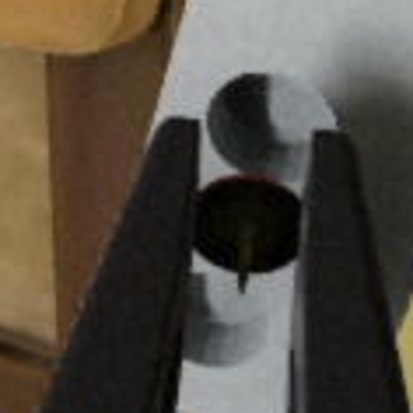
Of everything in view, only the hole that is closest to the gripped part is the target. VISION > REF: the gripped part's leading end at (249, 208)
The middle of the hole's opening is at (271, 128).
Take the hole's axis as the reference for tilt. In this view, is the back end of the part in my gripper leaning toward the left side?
No

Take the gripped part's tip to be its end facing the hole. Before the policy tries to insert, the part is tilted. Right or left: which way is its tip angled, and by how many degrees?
Left, 6.8 degrees

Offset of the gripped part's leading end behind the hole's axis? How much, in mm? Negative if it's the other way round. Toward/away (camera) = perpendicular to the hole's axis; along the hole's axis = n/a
0
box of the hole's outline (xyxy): [206, 72, 337, 182]
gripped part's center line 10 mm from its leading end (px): (241, 288)
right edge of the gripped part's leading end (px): (305, 220)
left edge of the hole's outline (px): (207, 109)
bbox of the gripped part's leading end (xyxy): [192, 162, 306, 252]
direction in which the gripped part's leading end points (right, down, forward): [0.08, -0.49, 0.87]
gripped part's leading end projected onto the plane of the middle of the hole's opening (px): (270, 131)
